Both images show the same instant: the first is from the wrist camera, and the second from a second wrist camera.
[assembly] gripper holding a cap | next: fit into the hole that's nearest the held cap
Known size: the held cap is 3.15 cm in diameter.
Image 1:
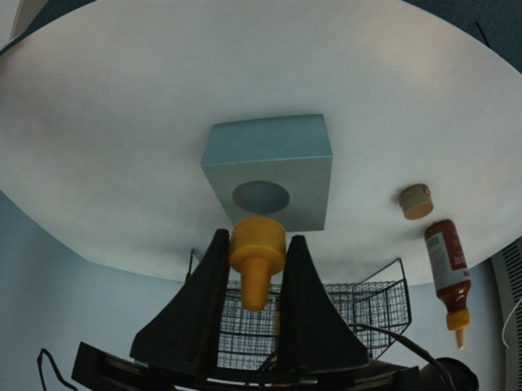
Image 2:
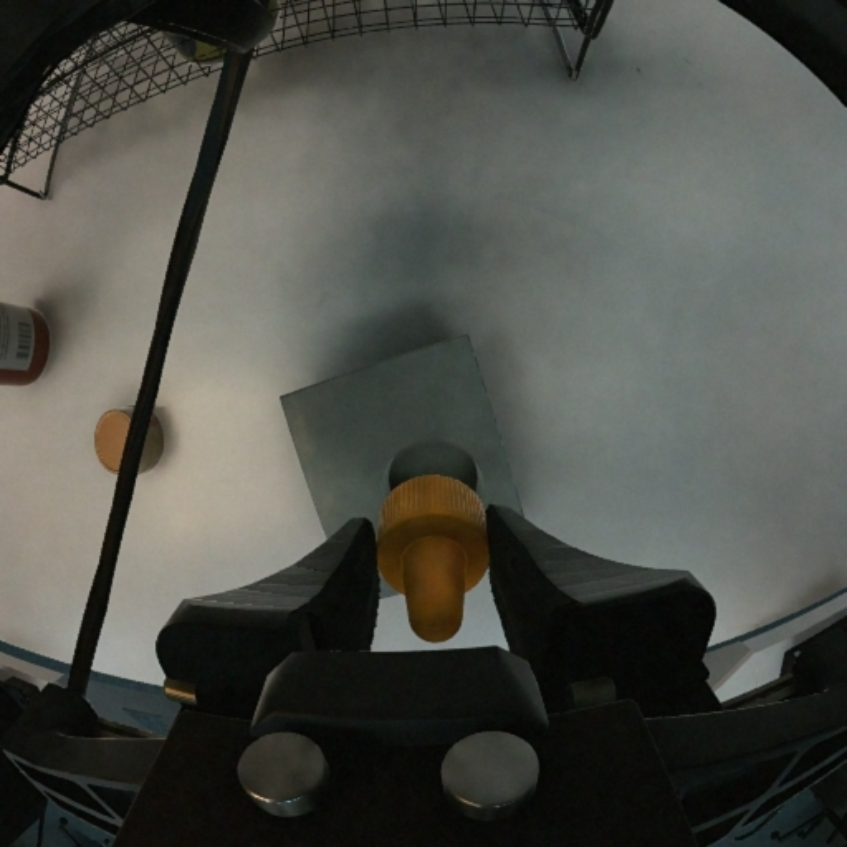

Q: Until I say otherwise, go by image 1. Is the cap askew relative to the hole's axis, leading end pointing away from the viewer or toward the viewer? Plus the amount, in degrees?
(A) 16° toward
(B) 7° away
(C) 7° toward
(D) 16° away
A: D

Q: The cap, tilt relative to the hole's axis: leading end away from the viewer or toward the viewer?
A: Away
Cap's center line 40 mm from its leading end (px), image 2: (435, 615)
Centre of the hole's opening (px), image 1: (261, 199)
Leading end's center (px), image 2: (432, 521)
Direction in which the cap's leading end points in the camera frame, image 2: [0.00, -0.32, 0.95]
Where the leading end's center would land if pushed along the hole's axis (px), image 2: (432, 501)
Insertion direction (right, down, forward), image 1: [0.06, -0.81, 0.58]

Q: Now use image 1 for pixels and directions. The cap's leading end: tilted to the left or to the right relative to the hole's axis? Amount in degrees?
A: 0°

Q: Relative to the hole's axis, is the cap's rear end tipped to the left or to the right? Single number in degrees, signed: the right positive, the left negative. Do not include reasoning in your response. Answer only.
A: 0
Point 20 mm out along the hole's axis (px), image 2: (432, 504)
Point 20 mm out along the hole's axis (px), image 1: (259, 226)

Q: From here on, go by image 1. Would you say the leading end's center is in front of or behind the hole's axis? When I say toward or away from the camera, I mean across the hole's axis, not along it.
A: In front

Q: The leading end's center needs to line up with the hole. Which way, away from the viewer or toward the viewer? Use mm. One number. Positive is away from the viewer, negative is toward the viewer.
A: 3
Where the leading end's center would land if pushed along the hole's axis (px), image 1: (261, 195)
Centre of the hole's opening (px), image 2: (432, 491)
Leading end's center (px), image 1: (258, 235)
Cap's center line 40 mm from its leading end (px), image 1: (254, 299)

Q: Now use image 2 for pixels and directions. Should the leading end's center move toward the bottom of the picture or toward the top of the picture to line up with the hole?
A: Up

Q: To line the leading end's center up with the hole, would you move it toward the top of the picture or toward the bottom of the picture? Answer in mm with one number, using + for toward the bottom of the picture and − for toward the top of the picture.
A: -3
